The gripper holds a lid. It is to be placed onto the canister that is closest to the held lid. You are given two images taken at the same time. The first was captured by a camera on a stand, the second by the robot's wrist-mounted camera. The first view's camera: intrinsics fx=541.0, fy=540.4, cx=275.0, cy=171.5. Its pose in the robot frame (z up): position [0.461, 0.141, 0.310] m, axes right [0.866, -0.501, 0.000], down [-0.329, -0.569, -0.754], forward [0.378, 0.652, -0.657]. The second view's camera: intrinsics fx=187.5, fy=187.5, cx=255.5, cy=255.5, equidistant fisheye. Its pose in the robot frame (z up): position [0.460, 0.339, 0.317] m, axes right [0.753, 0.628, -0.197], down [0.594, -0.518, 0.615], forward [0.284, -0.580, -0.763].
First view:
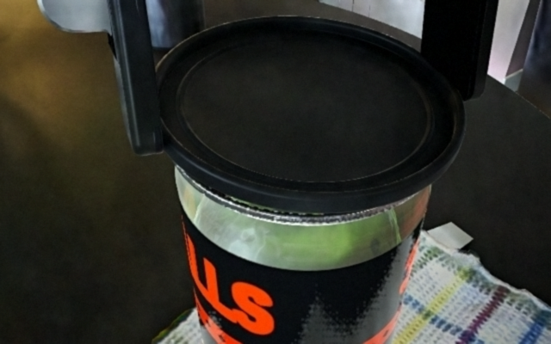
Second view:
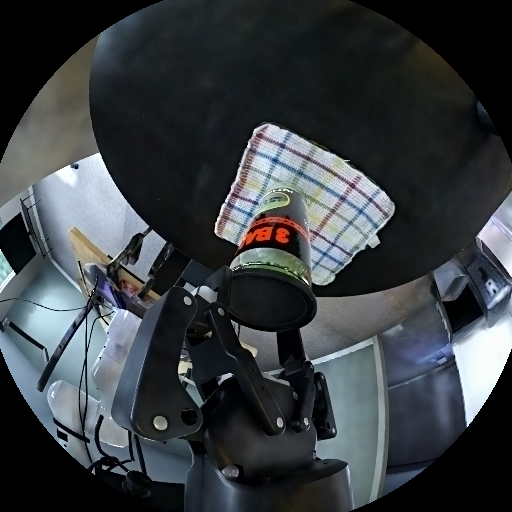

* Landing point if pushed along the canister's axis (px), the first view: (304, 118)
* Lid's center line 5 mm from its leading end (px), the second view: (263, 309)
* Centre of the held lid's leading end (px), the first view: (305, 104)
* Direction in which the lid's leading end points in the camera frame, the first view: [-0.06, 0.74, 0.67]
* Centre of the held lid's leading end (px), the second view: (264, 303)

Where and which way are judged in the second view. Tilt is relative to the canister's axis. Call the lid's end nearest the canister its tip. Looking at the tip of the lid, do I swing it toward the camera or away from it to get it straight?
Away
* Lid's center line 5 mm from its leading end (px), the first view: (306, 88)
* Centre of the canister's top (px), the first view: (305, 118)
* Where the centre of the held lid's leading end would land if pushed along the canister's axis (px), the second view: (265, 299)
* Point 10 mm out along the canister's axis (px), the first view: (306, 87)
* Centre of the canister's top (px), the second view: (265, 299)
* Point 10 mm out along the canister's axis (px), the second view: (263, 309)

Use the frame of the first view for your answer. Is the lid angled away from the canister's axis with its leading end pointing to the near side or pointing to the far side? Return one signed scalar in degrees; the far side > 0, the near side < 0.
1
